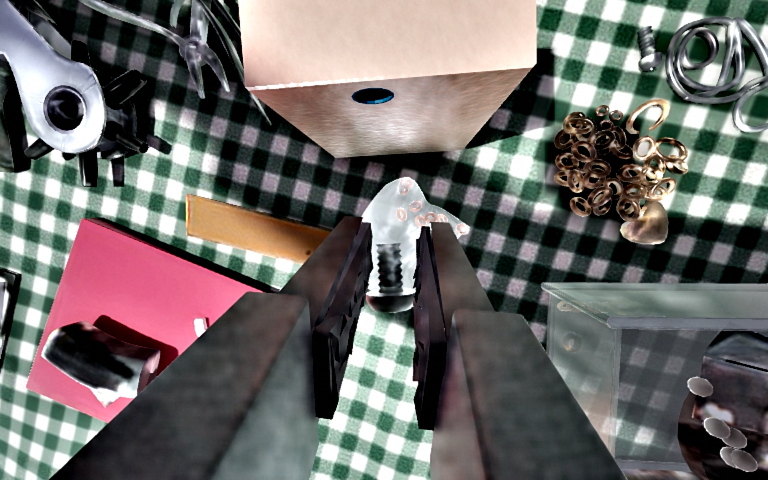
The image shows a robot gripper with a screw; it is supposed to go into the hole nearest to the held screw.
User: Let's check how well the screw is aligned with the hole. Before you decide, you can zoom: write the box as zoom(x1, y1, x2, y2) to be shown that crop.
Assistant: zoom(200, 20, 530, 350)
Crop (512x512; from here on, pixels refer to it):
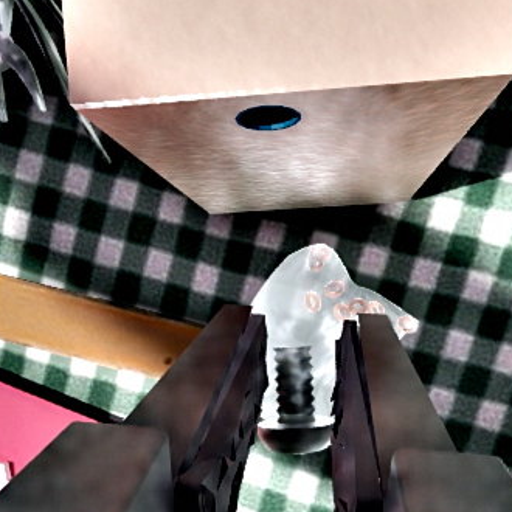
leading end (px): [292, 347]
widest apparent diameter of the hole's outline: 57 px
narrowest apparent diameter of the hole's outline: 22 px
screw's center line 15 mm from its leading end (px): [297, 445]
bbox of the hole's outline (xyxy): [239, 106, 296, 129]
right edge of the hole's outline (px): [297, 117]
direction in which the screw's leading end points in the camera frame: [-0.05, -1.00, 0.01]
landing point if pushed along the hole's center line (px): [282, 127]
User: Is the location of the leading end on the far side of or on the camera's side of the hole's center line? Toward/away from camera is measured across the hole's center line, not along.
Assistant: far side
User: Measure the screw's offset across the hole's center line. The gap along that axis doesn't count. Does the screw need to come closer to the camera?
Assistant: Yes.
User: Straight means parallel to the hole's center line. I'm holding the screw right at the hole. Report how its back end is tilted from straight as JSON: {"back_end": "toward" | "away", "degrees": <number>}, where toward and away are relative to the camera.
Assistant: {"back_end": "toward", "degrees": 5}
